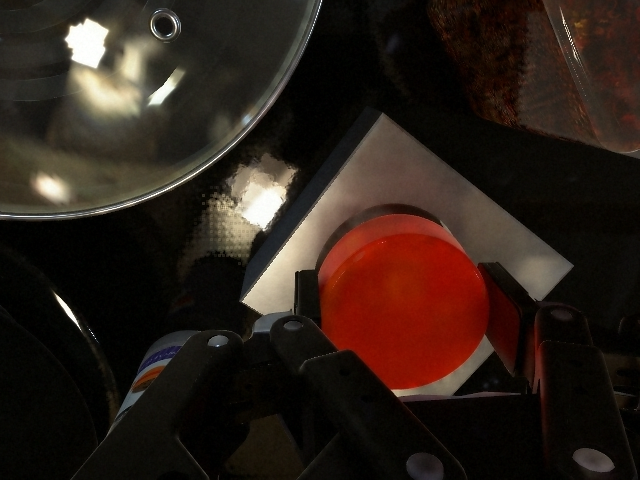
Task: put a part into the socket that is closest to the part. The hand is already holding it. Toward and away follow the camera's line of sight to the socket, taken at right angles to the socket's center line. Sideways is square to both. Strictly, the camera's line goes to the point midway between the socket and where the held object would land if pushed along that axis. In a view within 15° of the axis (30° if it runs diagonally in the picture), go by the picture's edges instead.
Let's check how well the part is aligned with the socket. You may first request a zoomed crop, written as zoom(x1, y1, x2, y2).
zoom(240, 180, 490, 430)
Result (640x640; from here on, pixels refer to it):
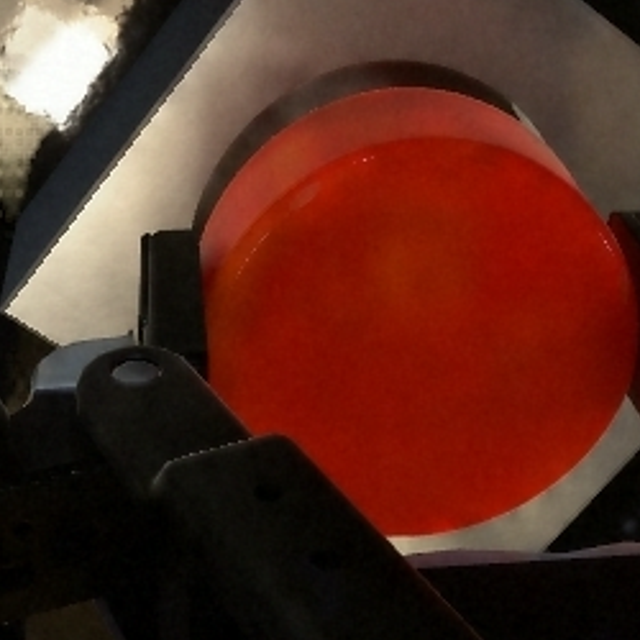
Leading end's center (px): (390, 279)
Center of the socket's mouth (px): (377, 245)
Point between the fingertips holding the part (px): (394, 280)
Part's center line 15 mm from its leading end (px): (409, 327)
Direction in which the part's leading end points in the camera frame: [-0.03, -0.32, 0.95]
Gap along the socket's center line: 12.9 mm
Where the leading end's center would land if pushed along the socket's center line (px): (373, 243)
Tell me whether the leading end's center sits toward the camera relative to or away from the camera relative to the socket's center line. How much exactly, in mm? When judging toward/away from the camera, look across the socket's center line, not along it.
0.6 mm toward
